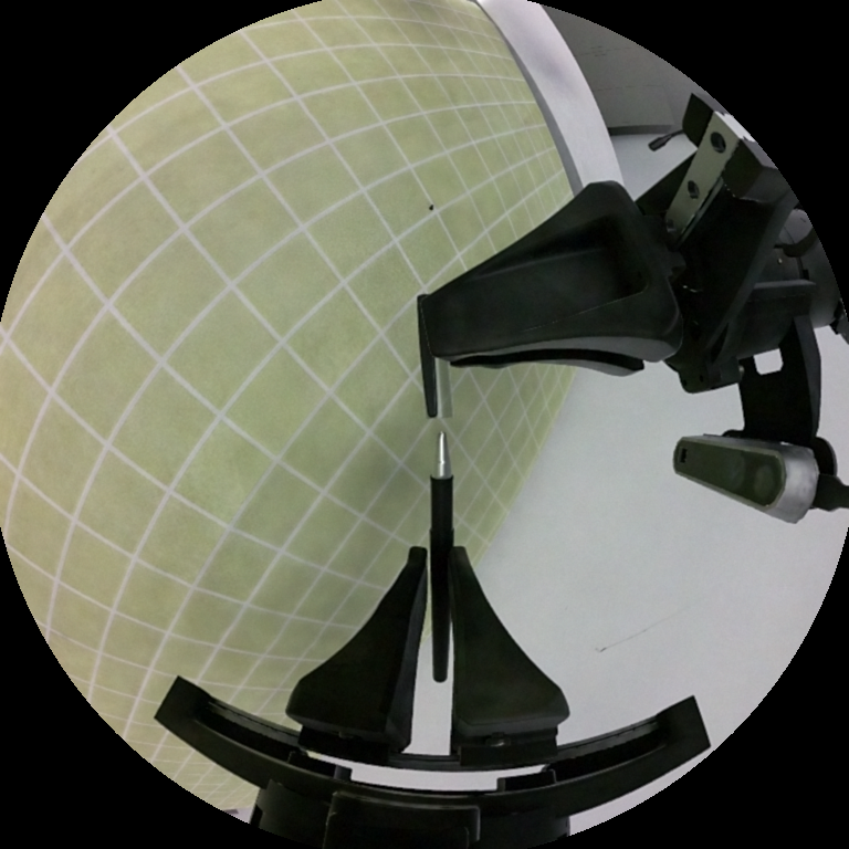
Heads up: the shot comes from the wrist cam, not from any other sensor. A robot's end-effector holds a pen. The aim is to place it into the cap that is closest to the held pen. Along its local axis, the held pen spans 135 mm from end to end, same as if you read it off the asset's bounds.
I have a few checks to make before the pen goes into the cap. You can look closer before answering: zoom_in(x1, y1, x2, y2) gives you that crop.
zoom_in(380, 400, 500, 520)
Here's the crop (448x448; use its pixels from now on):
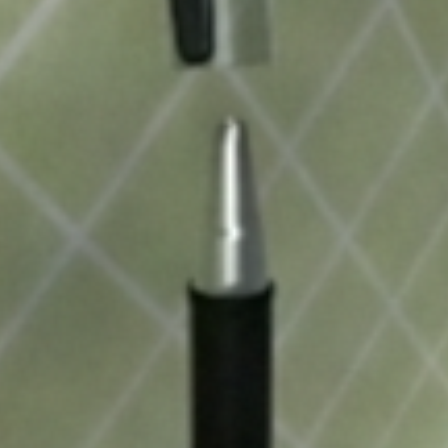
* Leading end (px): (229, 120)
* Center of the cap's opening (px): (223, 67)
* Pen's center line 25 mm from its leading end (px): (230, 378)
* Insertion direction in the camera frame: [-0.08, -1.00, 0.02]

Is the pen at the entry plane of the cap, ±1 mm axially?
No
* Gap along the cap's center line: 4.8 mm
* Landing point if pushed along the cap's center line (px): (225, 67)
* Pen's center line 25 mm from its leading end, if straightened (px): (249, 390)

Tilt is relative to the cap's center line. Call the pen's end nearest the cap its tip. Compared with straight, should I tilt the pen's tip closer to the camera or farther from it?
Farther from the camera.

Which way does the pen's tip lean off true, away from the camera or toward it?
Toward

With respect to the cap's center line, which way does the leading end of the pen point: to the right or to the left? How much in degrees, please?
Right, 4°
